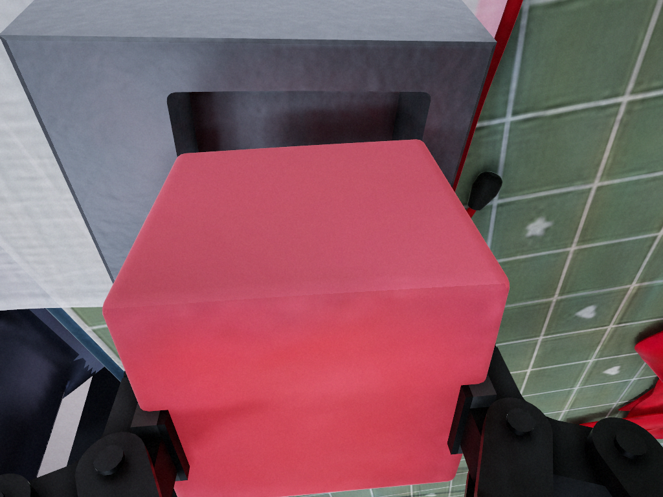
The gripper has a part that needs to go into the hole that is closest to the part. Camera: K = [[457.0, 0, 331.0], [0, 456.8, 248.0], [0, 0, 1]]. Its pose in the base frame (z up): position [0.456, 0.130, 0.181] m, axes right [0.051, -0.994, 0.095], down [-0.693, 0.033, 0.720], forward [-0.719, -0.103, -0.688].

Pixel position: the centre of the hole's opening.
(300,193)
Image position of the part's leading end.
(305,241)
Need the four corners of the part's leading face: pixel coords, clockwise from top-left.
(172,148), (422,137), (402,309), (212,323)
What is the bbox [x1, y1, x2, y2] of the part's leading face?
[172, 137, 422, 323]
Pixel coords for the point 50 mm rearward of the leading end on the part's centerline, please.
(313,359)
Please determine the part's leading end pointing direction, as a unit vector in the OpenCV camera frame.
[-0.09, -0.59, 0.80]
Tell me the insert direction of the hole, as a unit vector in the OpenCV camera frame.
[-0.10, -0.72, 0.69]
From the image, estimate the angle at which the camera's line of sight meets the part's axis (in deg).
35°
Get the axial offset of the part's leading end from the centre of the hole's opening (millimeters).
16.7 mm
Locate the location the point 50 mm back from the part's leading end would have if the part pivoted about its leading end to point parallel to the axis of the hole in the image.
(315,378)
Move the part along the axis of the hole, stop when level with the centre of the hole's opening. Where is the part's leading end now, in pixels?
(302,208)
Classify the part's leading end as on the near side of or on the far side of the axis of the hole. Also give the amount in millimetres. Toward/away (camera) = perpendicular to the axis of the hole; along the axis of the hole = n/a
far side, 6.7 mm
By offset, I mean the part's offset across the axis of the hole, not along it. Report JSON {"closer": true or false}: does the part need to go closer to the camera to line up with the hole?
{"closer": true}
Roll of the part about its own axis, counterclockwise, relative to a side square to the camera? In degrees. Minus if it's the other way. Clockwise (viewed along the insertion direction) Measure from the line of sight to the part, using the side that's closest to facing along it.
-1
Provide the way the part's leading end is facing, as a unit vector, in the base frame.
[-0.17, -0.01, -0.98]
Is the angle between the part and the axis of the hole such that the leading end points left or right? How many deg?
0°
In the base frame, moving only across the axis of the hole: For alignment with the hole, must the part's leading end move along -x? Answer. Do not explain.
no
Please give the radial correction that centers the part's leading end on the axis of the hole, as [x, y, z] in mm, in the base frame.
[6.7, 0.7, 0.0]
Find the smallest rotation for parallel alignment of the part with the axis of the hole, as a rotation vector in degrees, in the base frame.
[1, -10, 0]
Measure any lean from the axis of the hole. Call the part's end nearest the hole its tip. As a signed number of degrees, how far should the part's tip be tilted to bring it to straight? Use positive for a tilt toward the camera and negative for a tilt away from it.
+10°
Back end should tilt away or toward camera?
away
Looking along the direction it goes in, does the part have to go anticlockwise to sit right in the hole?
No
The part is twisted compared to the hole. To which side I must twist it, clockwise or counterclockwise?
Clockwise
